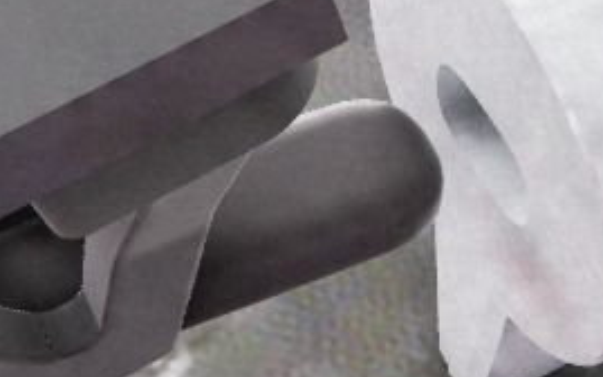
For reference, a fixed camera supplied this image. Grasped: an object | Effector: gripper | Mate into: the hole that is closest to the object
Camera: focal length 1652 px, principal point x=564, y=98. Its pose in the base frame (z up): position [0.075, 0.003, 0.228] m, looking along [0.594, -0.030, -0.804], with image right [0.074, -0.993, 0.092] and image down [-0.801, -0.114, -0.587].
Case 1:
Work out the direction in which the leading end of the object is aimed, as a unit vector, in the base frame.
[0.55, -0.83, -0.04]
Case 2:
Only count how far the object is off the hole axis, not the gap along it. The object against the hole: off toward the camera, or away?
away
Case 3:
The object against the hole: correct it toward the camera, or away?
toward the camera
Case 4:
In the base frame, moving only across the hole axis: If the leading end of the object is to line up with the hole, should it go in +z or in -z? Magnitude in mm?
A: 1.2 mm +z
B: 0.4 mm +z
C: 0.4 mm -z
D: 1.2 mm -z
A
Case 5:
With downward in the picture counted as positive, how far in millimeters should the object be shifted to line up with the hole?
+1.7 mm
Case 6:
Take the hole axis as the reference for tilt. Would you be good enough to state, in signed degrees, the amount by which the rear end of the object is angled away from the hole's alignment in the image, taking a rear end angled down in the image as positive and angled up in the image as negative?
-3°
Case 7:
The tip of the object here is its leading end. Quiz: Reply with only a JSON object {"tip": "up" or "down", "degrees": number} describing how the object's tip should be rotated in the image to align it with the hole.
{"tip": "up", "degrees": 3}
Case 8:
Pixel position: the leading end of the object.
x=430, y=151
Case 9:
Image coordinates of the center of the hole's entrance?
x=481, y=144
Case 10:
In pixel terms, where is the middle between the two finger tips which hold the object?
x=74, y=308
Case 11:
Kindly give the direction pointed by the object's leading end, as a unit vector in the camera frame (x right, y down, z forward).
[0.86, -0.32, 0.39]
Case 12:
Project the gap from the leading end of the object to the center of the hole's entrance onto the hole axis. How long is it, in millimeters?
5.4 mm
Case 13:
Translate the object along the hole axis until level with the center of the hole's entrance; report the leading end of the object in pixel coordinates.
x=470, y=134
